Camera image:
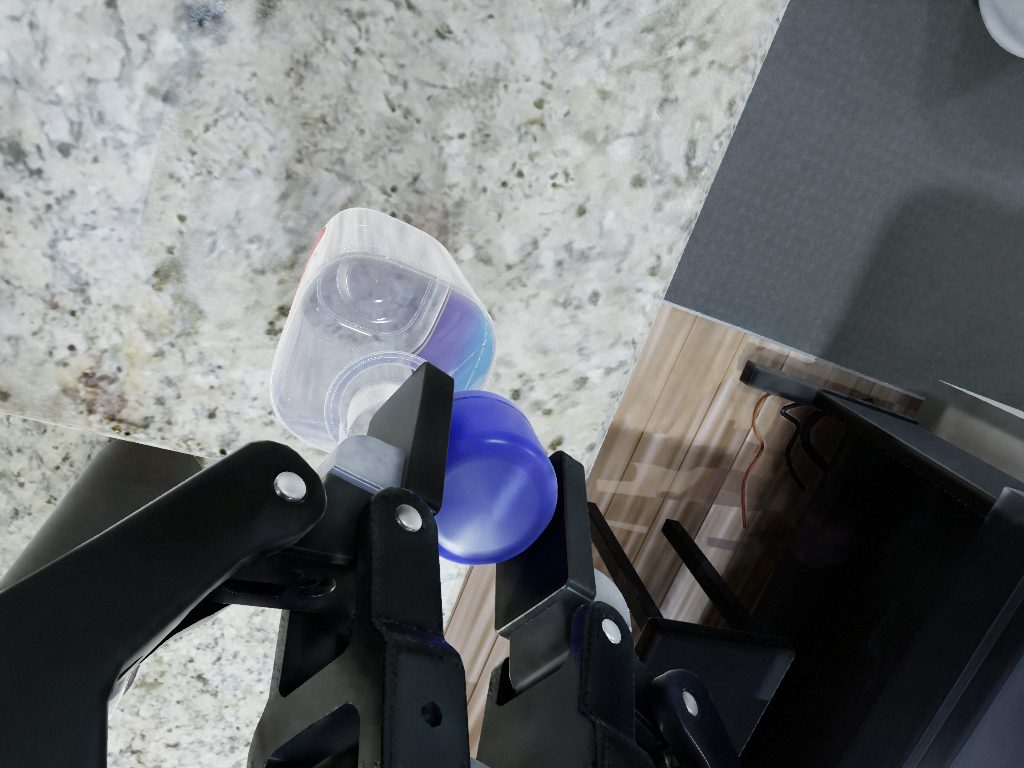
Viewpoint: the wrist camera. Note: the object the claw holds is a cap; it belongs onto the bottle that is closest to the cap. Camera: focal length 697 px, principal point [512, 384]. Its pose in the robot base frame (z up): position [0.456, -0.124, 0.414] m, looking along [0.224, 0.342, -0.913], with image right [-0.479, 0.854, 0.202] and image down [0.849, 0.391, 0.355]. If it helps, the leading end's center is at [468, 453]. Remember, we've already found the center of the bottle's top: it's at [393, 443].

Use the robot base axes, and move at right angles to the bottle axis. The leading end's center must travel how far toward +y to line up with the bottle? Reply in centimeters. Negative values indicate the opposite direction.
-1.3
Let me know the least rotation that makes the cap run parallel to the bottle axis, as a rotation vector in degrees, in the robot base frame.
[0, 0, 0]
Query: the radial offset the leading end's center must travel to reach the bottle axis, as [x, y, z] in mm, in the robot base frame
[8.9, -13.5, 0.0]
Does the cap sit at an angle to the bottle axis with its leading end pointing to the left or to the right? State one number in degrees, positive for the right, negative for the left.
-0.5
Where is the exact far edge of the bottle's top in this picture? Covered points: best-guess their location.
[404, 489]
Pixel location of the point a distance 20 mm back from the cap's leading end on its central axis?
[484, 497]
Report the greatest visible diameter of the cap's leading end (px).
137 px
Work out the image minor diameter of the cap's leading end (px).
121 px
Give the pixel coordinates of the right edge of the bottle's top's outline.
[446, 431]
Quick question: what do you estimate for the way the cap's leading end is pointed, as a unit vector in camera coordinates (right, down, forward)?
[-0.21, -0.35, 0.91]
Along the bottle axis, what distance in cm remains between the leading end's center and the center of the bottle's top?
1.1 cm
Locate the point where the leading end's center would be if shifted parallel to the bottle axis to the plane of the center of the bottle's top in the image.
[462, 433]
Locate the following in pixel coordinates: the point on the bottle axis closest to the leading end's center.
[396, 464]
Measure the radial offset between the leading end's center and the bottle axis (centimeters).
1.6 cm
